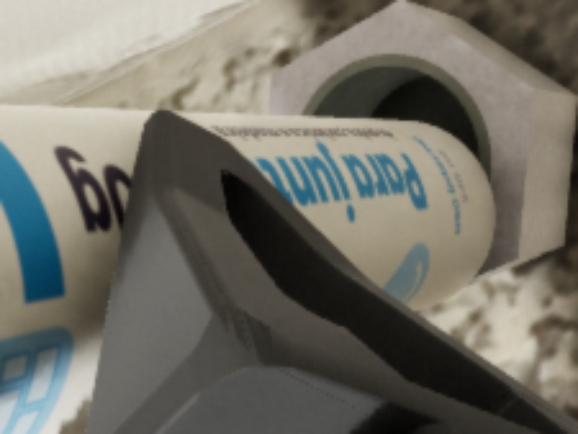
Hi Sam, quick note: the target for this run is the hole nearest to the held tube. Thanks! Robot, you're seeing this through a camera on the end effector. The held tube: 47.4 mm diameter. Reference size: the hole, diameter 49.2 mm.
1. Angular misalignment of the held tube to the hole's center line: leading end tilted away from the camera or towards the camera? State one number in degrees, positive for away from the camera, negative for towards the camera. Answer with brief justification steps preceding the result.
If it were straight, the held tube would be seen about 22° from end-on
It's seen about 22° from end-on
Its tail end leans 22 - 22 = 0°
So: 0
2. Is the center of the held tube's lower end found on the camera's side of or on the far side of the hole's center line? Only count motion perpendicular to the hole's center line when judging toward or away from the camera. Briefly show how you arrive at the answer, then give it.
Leading end at (403, 214), hole at (386, 161)
Gap along the axis ≈ 4.1 mm
Pushed straight in, it lands at (409, 213)
Its miss has a component of 18.4 px towards the camera
Scale that way ≈ 3.64 px/mm
Offset = 18.4 / 3.64 = 5.1 mm
So: Camera's side
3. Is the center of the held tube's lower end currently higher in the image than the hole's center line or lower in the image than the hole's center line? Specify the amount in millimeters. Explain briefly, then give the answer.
Leading end at (403, 214), hole at (386, 161)
Gap along the axis ≈ 4.1 mm
Pushed straight in, it lands at (409, 213)
Its miss has a component of 54.0 px down in the image
Scale that way ≈ 3.89 px/mm
Offset = 54.0 / 3.89 = 13.9 mm
So: 13.9 mm lower
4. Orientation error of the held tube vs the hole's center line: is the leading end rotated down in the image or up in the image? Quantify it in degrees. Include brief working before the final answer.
Leading end at (403, 214)
50 mm back along its center line: (315, 228)
If it were straight, that would be at (315, 226)
The difference has a component of 2.6 px down in the image
At about 4.7 px/mm, that's 2.6 / 4.7 = 0.6 mm
Its tail end leans asin(0.6 / 50) = 1° that way, so its leading end points up in the image
So: 1° up
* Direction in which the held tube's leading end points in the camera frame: [0.49, -0.03, 0.87]
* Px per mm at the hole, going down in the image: 3.9
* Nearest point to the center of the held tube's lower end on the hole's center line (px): (380, 161)
